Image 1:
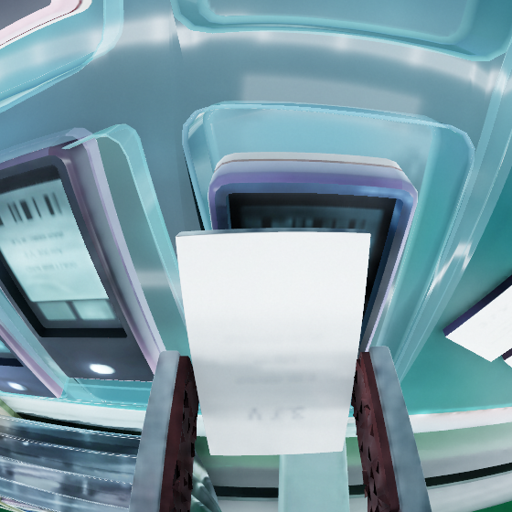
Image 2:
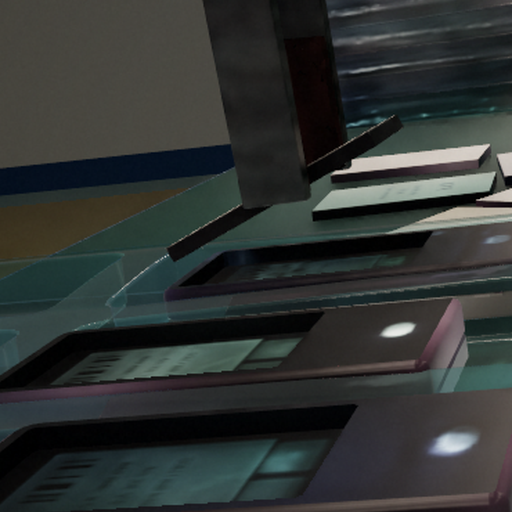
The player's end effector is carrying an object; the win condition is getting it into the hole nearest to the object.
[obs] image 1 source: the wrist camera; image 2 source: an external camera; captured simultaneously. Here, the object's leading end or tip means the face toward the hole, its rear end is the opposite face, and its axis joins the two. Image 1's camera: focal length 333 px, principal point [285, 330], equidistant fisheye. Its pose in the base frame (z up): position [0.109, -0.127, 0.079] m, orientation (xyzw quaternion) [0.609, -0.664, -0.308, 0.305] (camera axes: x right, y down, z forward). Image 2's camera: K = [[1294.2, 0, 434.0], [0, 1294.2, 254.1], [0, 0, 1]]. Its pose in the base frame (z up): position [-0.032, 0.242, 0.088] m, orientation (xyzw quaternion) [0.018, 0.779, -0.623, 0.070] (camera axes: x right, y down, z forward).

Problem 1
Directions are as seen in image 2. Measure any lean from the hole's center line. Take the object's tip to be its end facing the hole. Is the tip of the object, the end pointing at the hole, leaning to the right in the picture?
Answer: Yes
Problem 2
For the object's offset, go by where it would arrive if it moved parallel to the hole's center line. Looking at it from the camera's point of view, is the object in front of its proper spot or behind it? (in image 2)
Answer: front
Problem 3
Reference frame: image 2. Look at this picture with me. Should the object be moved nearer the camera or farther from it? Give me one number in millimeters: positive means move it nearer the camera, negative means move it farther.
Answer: -10.0 mm
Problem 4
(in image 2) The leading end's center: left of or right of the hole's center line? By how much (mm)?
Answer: Left, 2.1 mm
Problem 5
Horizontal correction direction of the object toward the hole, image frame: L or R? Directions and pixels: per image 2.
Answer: R
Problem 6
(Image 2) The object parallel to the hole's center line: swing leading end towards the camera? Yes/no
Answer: No
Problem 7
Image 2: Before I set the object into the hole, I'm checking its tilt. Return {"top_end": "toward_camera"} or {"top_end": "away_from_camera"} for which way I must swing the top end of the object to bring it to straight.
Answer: {"top_end": "toward_camera"}
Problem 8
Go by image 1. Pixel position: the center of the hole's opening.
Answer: [307, 295]
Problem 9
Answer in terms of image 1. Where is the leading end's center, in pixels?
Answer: [274, 357]
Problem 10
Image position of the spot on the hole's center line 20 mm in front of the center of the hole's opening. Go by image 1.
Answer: [313, 349]
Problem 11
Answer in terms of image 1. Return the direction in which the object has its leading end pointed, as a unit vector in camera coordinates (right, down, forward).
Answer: [-0.05, -0.48, 0.88]
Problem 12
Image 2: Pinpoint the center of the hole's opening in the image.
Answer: [310, 258]
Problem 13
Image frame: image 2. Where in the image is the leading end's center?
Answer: [292, 192]
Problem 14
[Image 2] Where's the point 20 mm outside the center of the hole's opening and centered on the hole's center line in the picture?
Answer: [299, 192]
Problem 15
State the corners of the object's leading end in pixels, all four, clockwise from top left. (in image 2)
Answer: [173, 262], [220, 233], [404, 127], [376, 146]
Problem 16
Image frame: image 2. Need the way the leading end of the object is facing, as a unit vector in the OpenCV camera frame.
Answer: [0.50, 0.86, 0.11]
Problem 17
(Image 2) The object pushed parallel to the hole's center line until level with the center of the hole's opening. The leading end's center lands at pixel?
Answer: [304, 266]
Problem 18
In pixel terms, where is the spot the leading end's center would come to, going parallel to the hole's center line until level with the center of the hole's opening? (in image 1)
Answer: [273, 297]
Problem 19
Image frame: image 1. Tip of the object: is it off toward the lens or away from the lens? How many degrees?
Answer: Away from the lens, 23°
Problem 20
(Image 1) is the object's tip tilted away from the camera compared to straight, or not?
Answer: yes
